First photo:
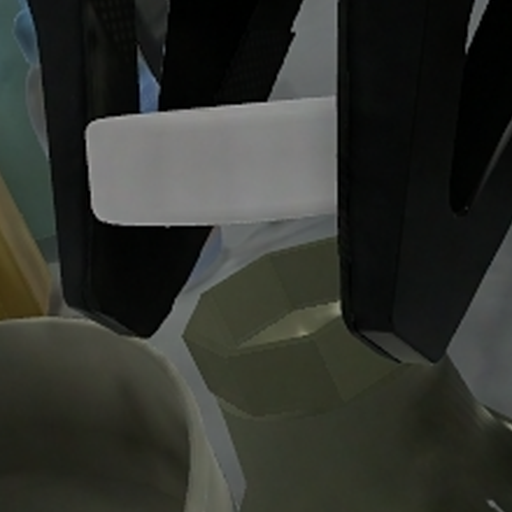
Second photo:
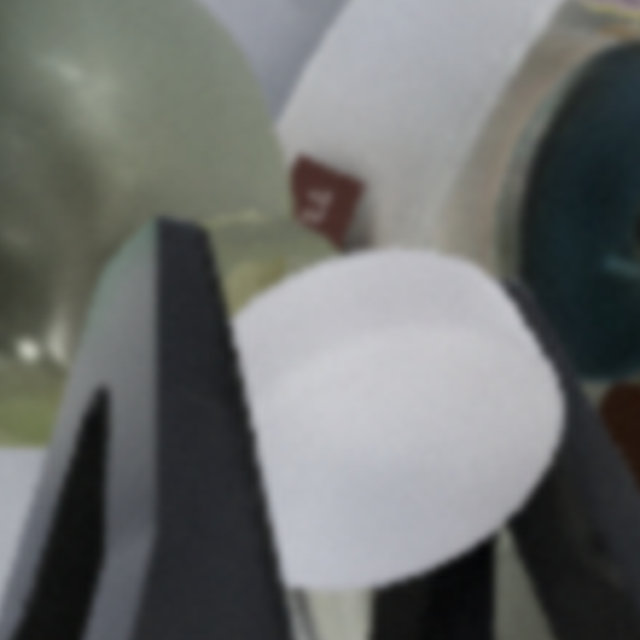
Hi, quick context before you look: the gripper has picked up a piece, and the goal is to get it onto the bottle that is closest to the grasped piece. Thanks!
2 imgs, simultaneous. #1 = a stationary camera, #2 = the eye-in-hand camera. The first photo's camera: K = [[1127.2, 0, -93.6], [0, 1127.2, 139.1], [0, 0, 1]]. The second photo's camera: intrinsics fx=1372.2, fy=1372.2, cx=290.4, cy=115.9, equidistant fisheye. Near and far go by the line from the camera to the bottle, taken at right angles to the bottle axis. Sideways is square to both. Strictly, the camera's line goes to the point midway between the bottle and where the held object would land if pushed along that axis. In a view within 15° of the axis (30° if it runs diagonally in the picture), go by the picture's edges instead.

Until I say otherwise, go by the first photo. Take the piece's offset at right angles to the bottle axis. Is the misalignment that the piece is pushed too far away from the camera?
No
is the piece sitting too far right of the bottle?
no
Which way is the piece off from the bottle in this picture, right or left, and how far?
Left, 1.5 mm
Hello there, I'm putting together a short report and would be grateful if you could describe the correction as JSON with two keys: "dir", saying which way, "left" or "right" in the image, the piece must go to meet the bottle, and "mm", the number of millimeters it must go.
{"dir": "right", "mm": 1.5}
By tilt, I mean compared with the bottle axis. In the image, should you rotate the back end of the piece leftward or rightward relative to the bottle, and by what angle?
Leftward, 20°
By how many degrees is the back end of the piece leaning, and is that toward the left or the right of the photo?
20°, toward the right.
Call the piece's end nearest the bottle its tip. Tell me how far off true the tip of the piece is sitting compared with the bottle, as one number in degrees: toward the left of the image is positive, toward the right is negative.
20°
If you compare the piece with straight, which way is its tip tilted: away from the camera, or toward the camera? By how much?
Toward the camera, 14 degrees
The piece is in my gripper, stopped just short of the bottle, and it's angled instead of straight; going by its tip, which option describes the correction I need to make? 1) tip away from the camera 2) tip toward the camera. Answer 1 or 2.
1
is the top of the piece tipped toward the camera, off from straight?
no
